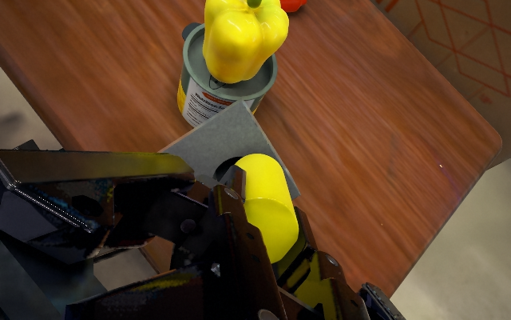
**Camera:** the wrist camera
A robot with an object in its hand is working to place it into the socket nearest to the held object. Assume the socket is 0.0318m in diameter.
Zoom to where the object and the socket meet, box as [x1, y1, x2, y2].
[170, 70, 330, 230]
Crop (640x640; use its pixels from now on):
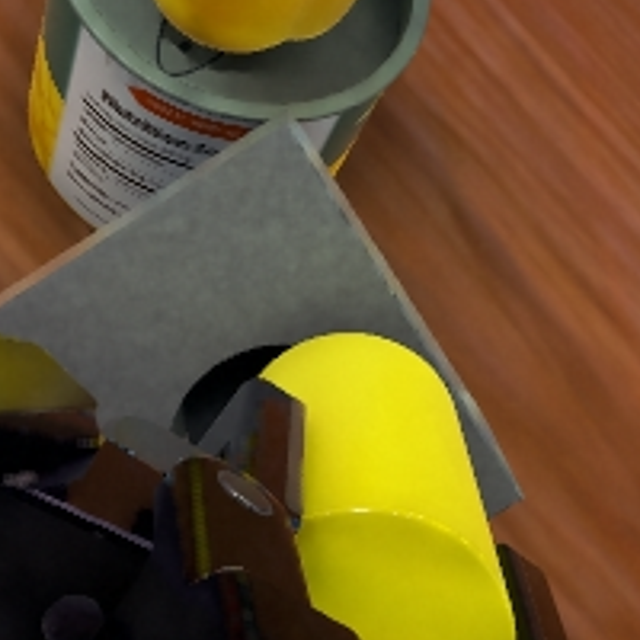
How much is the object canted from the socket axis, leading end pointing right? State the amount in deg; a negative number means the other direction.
0.6
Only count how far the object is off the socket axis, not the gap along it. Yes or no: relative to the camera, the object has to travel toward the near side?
No
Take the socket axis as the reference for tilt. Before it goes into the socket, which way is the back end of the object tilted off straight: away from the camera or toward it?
The back end is tilted 5.0° away from the camera.
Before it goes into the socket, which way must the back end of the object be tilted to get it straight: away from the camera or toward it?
The back end must be tilted 5.0° toward the camera.
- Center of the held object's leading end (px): (347, 437)
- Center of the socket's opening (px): (283, 458)
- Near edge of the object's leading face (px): (344, 331)
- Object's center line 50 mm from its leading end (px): (360, 611)
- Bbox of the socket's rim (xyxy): [166, 344, 400, 568]
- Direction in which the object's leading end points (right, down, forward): [-0.02, -0.30, 0.95]
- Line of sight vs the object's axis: 20.5 degrees
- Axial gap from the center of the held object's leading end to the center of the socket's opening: 2.9 mm
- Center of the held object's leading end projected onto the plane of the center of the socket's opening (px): (347, 431)
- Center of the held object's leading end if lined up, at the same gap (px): (283, 464)
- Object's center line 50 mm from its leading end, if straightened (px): (364, 571)
